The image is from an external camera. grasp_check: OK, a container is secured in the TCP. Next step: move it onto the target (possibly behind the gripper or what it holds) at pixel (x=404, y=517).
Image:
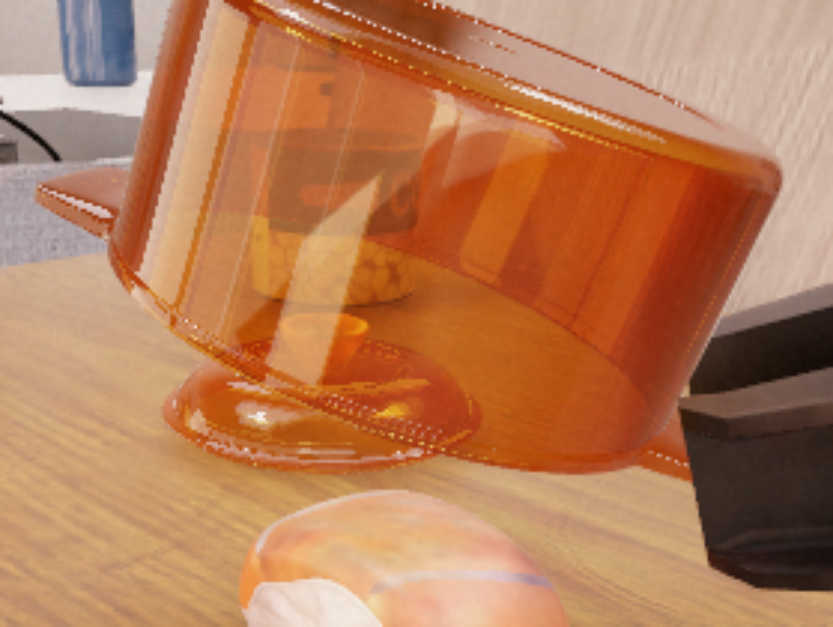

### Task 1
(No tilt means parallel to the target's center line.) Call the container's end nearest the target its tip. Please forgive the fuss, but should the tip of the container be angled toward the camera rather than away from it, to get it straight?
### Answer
Yes

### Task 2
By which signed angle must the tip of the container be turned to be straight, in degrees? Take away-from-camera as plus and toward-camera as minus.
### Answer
-3.0°

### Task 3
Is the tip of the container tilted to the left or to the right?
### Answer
The tip is tilted to the left.

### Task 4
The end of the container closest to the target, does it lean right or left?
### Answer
It leans left.

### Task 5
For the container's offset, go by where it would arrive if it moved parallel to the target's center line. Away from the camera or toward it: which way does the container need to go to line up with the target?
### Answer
toward

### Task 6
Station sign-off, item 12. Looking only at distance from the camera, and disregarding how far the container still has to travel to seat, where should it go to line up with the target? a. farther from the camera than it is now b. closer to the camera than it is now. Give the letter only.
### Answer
b

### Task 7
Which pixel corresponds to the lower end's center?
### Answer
(393, 323)

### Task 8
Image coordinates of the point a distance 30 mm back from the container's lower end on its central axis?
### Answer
(470, 112)

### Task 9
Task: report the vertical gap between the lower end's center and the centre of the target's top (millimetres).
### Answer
29 mm

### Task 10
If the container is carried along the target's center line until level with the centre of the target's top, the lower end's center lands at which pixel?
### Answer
(384, 503)

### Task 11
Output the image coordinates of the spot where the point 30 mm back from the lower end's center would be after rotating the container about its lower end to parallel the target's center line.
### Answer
(405, 98)
